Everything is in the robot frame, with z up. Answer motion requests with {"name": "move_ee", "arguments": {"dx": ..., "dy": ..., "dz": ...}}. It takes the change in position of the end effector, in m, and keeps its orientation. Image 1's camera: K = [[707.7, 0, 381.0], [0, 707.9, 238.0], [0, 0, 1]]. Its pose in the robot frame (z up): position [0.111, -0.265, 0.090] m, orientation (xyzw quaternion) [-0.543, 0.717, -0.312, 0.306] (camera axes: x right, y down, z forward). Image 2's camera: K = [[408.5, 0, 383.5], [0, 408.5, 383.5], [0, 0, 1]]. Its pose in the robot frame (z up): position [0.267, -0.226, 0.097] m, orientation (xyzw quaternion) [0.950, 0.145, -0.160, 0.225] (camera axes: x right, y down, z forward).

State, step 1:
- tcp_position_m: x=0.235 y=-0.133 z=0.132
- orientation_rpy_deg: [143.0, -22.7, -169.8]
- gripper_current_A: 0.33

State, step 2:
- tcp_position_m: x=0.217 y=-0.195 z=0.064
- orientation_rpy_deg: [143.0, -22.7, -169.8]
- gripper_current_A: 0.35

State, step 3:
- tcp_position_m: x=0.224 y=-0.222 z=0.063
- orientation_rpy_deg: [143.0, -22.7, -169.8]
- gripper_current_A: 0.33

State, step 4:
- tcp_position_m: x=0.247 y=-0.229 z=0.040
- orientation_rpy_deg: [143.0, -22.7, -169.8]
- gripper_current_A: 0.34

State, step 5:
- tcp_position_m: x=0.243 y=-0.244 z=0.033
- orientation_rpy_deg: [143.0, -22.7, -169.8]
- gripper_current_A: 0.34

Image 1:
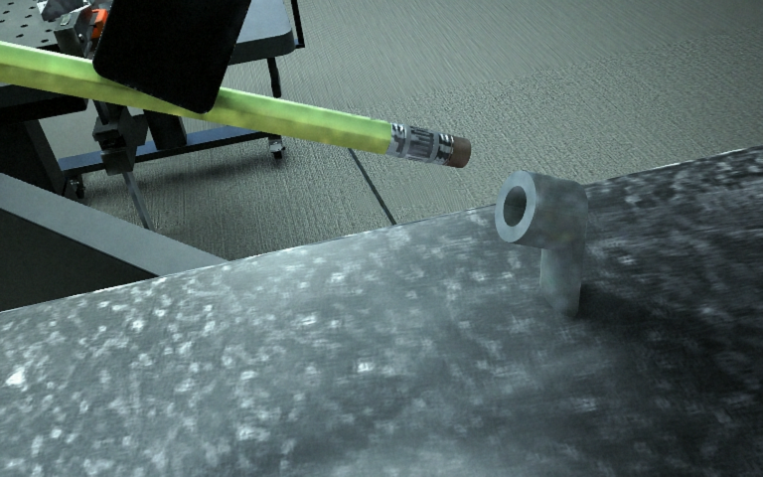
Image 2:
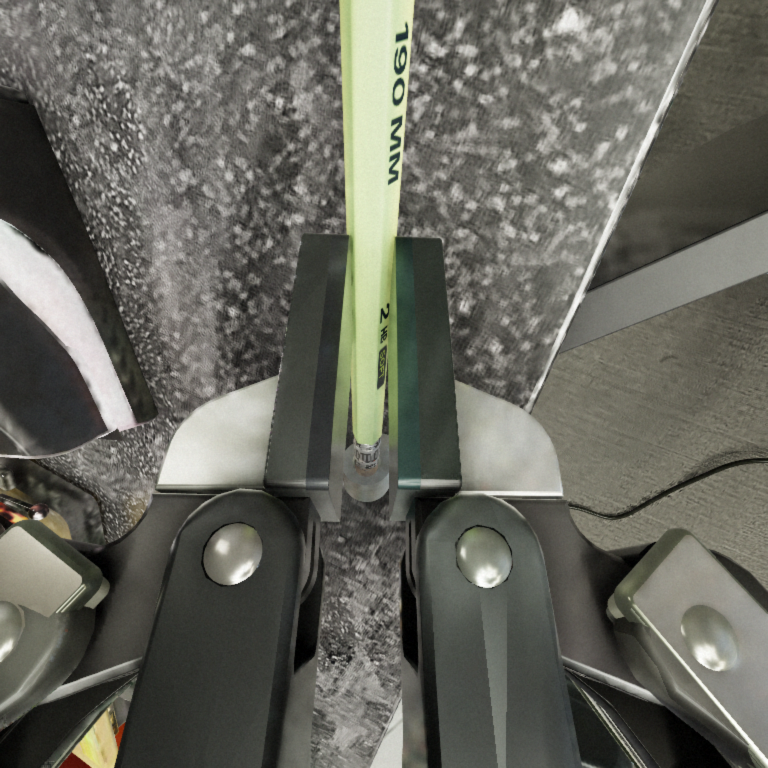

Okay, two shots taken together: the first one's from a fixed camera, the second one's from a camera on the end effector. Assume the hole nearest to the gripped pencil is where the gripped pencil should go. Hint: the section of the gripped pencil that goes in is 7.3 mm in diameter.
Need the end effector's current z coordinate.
0.033
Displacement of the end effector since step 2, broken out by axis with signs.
x=0.026 y=-0.049 z=-0.031
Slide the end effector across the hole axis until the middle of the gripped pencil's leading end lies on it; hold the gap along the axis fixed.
{"name": "move_ee", "arguments": {"dx": -0.004, "dy": 0.004, "dz": -0.008}}
